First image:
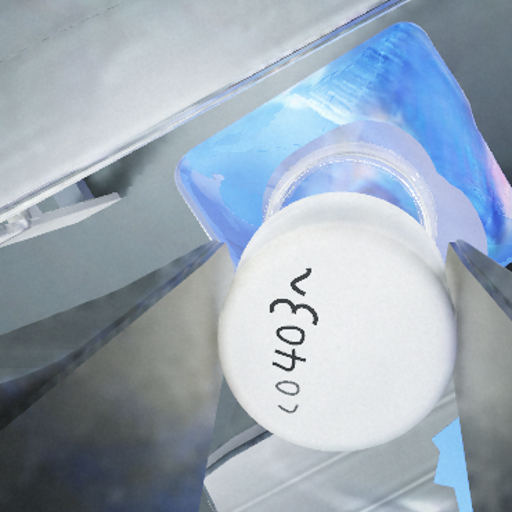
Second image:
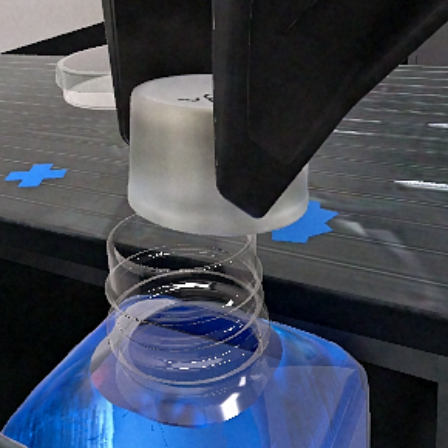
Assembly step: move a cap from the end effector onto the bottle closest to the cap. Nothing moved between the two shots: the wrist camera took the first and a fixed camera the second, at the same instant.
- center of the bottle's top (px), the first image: (346, 241)
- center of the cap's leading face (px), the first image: (342, 296)
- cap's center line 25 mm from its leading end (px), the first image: (338, 345)
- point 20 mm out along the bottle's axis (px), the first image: (345, 257)
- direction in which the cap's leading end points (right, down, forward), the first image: [-0.05, -0.30, 0.95]
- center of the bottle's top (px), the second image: (180, 233)
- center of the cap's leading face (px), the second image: (216, 198)
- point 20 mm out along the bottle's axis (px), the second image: (172, 150)
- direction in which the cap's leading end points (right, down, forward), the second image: [0.01, 0.97, 0.25]
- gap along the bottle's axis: 6.0 mm
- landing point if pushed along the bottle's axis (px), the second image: (218, 221)
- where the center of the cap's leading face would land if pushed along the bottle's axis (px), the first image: (343, 290)
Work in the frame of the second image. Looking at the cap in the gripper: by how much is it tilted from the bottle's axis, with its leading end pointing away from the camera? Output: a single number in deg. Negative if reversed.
-3
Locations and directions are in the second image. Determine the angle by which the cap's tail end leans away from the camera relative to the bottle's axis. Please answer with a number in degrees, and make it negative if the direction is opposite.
+3
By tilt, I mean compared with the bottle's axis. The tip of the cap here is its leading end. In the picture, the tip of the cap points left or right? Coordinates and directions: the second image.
left
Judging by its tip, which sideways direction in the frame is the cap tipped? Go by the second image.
Left
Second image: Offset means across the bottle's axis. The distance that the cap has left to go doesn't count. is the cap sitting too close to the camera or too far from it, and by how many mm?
too far from the camera, 4.5 mm
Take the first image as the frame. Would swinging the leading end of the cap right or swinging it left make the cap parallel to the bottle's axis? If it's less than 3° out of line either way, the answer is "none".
none
